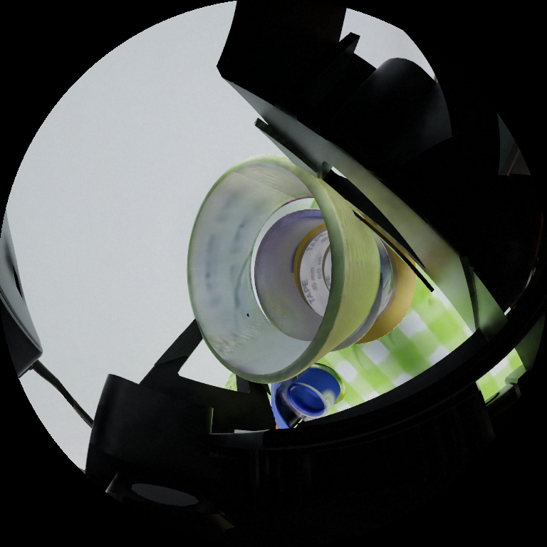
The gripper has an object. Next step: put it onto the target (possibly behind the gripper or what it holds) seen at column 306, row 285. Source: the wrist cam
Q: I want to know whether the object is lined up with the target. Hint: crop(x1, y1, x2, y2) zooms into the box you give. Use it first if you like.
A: crop(180, 90, 450, 360)
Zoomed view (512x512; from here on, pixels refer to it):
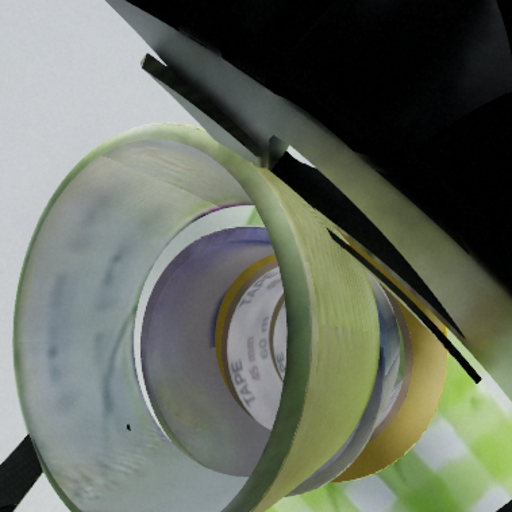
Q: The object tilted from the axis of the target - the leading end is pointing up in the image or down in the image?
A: down
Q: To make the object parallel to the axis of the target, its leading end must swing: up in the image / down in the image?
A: up
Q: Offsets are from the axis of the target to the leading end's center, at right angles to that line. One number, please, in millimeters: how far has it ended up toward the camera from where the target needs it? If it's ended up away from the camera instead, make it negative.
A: +3.4 mm
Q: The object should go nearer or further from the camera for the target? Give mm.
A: Further, 3.4 mm.
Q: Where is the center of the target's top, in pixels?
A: [239, 370]
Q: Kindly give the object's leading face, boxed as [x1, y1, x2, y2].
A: [127, 193, 380, 489]
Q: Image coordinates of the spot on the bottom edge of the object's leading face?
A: [259, 489]
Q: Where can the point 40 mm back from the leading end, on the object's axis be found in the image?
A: [107, 339]
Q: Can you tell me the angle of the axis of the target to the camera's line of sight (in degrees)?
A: 33.1°
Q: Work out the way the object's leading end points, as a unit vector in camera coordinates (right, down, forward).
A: [0.67, -0.01, 0.74]
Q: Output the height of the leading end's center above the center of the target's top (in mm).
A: 7.1 mm
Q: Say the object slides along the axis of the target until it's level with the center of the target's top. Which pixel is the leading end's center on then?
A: [239, 337]
